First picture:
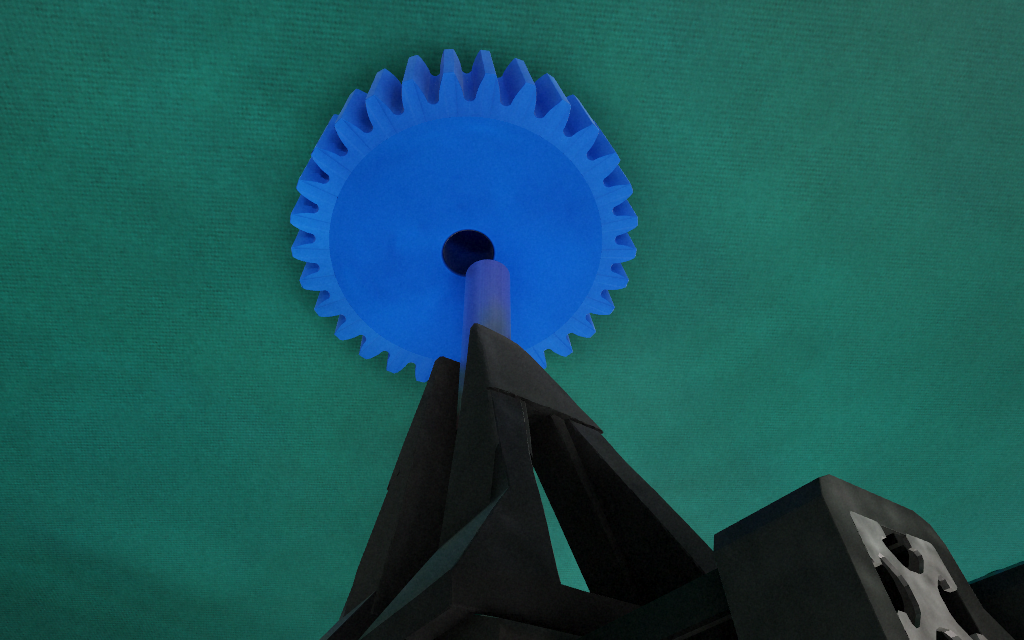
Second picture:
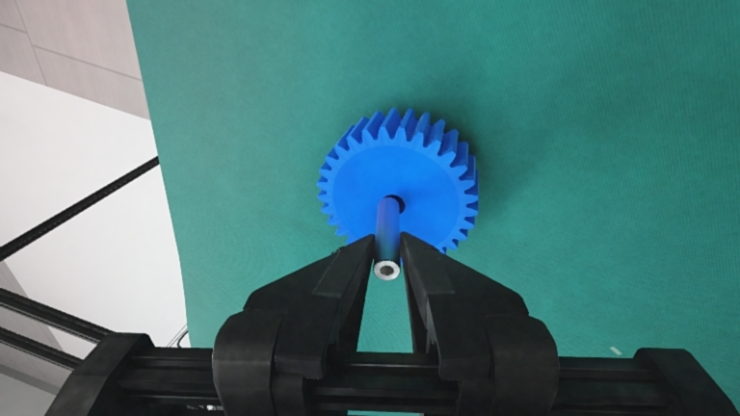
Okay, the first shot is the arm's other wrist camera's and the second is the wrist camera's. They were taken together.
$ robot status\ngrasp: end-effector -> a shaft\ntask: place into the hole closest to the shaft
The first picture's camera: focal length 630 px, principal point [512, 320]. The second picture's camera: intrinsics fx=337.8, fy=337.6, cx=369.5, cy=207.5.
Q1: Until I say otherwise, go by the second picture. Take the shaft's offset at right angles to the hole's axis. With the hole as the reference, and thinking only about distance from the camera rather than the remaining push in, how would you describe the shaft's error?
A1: Closer to the camera than the target
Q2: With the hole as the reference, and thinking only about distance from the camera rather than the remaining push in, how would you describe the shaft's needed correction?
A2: Further from the camera
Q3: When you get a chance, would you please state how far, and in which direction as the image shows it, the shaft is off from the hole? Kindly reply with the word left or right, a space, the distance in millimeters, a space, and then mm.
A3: left 2.4 mm
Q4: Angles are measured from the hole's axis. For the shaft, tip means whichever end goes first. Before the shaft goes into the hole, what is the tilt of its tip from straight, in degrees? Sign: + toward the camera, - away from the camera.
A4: -6°
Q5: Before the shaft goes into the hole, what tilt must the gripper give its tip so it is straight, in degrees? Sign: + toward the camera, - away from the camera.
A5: +6°
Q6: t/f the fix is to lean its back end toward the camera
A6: false
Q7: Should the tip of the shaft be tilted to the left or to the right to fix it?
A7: The tip should be tilted to the right.
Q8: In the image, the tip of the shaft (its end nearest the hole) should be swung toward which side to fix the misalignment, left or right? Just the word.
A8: right
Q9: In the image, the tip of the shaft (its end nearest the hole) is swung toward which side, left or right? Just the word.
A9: left
